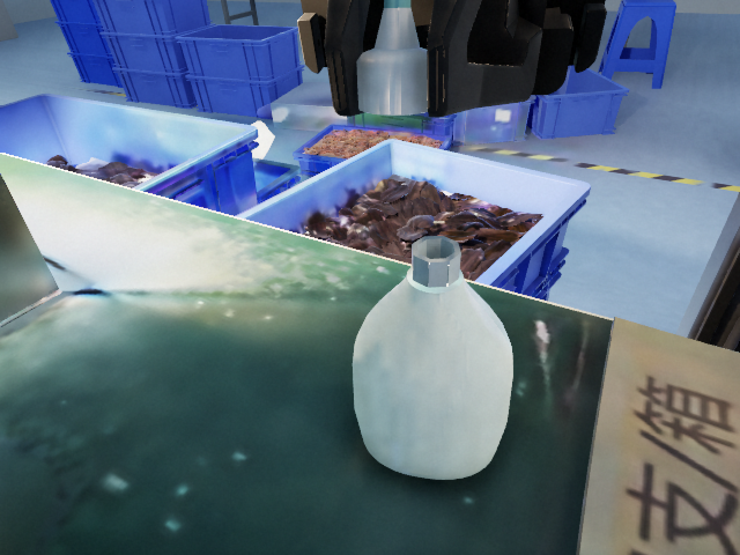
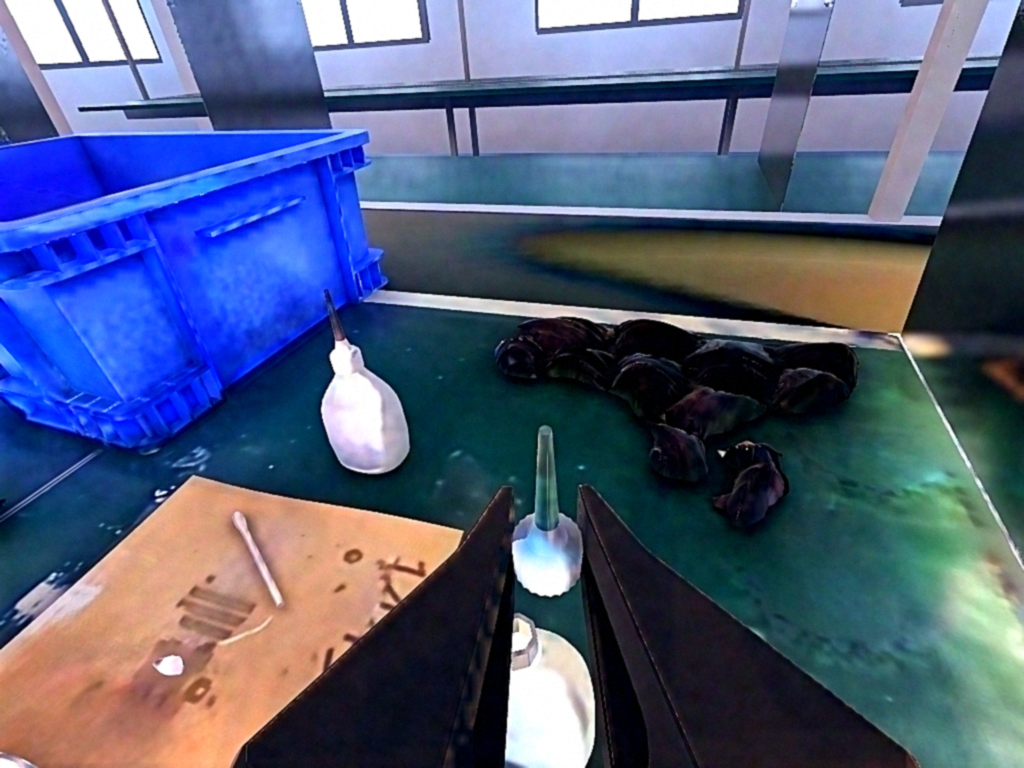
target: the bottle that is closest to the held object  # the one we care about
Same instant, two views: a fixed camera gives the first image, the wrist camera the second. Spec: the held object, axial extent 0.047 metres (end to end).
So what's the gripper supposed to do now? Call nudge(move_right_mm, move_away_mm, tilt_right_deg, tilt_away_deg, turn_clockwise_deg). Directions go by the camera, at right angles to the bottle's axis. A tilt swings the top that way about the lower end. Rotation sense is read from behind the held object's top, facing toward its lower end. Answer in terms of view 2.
nudge(-9.4, 1.1, 0, 8, 0)
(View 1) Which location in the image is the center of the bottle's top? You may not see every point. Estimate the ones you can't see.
(436, 248)
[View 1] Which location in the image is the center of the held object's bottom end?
(396, 109)
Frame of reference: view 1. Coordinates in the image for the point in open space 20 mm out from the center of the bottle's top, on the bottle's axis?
(439, 172)
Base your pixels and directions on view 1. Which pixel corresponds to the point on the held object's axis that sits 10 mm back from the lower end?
(397, 56)
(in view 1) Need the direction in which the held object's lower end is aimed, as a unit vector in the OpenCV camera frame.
[0.02, 0.87, 0.49]
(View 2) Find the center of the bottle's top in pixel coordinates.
(515, 634)
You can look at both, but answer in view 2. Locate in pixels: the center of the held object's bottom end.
(547, 562)
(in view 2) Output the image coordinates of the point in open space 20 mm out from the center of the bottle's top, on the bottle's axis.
(510, 593)
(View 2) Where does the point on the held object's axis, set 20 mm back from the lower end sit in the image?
(546, 516)
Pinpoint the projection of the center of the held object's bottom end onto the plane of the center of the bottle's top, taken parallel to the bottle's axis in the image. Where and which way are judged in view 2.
(549, 636)
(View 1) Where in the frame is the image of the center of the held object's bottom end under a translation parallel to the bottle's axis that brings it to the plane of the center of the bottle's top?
(398, 243)
